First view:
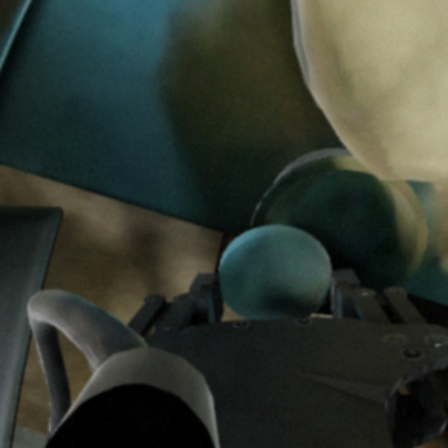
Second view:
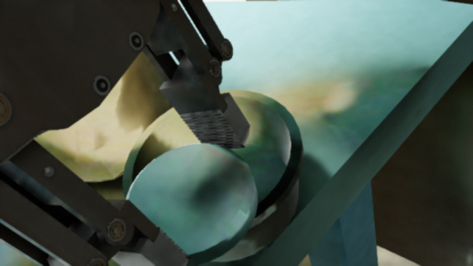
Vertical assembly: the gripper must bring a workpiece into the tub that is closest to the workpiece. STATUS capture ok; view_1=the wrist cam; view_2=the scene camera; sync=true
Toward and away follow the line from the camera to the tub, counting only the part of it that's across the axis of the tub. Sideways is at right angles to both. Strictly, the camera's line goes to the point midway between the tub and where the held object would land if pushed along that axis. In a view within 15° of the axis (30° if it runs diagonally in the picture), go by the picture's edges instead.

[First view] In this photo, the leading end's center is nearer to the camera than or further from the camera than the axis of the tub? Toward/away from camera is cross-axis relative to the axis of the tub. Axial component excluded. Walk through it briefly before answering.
The first view: leading end at [275, 269], tub at [339, 245]
The second view: leading end at [195, 208], tub at [209, 154]
Let g be the gap along the axis, d the offset away from the first view's camera, and s the offset to the right in the first view
s ≈ -26.3 mm
In the first view it looks 4.3 mm out along the axis: 0.53 g + 0.84 d + 0.12 s = 4.3
In the second view it looks -14.6 mm out along the axis: 0.69 g - 0.47 d + 0.55 s = -14.6
Solving: g = 4.1 mm, d = 6.3 mm
So: further

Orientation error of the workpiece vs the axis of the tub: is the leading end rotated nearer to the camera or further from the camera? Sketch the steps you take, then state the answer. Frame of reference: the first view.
If it were straight, the workpiece would be seen about 34° from end-on
It's seen about 37° from end-on
Its back end leans 37 - 34 = 3° further from the camera, so its leading end points nearer to the camera
So: nearer

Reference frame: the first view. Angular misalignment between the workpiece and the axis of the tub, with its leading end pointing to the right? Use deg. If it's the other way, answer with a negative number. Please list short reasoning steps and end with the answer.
Leading end at [275, 269]
10 mm back along its center line: [275, 285]
If it were straight, that would be at [274, 284]
The difference has a component of 0.4 px to the right
At about 2.63 px/mm, that's 0.4 / 2.63 = 0.2 mm
Its back end leans asin(0.2 / 10) = 1° that way, so its leading end points to the left
So: -1

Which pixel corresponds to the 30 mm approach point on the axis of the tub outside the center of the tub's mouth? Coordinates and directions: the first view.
[349, 291]

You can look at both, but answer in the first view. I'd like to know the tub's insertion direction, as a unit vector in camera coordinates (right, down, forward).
[0.05, -0.52, 0.85]

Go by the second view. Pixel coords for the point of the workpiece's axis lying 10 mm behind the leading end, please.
[187, 192]

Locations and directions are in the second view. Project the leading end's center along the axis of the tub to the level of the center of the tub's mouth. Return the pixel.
[199, 215]

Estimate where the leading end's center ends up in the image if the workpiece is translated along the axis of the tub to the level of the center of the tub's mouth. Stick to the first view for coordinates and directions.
[275, 264]

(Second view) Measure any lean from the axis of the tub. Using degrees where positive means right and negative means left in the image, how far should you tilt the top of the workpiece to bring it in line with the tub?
-3°

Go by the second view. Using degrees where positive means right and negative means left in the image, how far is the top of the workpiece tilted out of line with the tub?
3°

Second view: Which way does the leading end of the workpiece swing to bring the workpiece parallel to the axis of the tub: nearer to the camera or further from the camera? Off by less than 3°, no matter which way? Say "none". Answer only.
none

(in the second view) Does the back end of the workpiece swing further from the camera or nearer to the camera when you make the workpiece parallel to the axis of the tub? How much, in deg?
1° further
